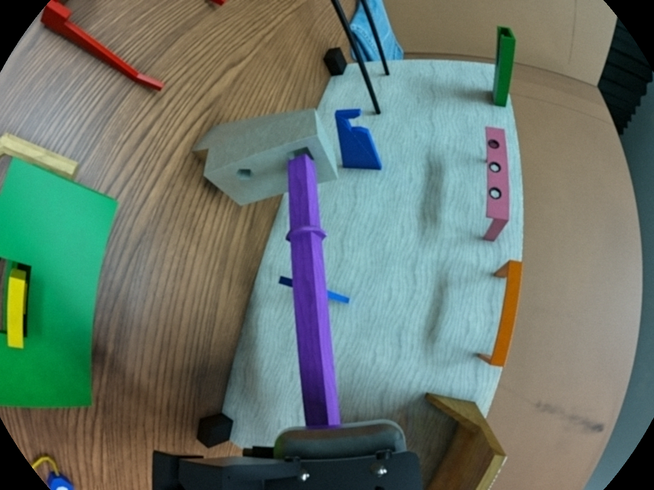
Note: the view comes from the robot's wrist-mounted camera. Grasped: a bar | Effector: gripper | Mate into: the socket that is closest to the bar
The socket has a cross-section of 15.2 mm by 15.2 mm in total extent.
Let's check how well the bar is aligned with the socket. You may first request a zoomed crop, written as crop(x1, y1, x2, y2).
crop(240, 120, 360, 240)
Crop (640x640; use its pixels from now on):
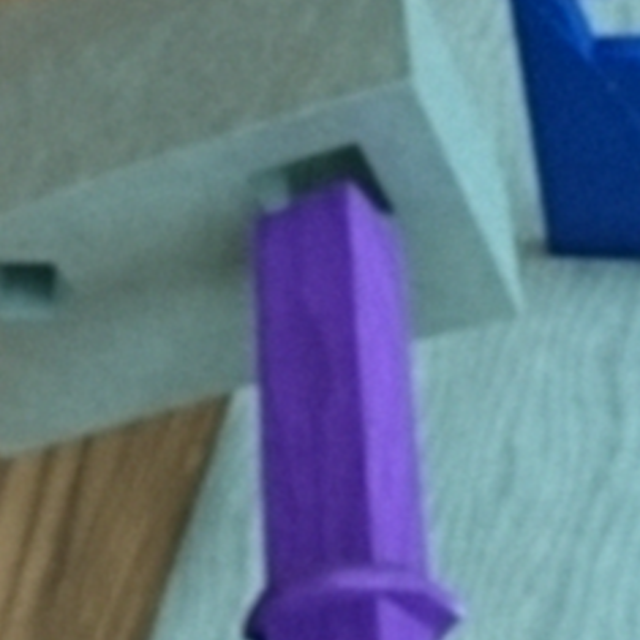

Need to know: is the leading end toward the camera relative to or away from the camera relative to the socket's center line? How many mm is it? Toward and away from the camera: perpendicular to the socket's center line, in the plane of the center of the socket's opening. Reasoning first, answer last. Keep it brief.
Leading end at (327, 227), socket at (322, 194)
Gap along the axis ≈ 2.6 mm
Pushed straight in, it lands at (326, 212)
Its miss has a component of 18.1 px away from the camera
Scale that way ≈ 5.03 px/mm
Offset = 18.1 / 5.03 = 3.6 mm
Final answer: 3.6 mm away

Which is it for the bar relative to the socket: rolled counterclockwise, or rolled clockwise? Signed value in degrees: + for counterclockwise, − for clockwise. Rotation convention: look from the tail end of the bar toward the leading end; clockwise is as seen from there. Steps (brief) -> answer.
Across its leading end, its midline runs from (280, 245) to (375, 209)
Matched to the socket, that would run from (276, 241) to (378, 213)
So it's rolled about 8° counterclockwise
Final answer: 8

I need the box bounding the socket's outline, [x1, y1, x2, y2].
[243, 140, 397, 244]

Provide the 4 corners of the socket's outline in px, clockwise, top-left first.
(243, 175), (357, 140), (397, 213), (289, 244)

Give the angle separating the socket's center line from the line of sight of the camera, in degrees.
48

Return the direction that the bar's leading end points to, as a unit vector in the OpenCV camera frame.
[-0.09, -0.94, 0.34]

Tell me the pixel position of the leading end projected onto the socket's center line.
(323, 209)

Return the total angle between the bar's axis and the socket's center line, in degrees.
1
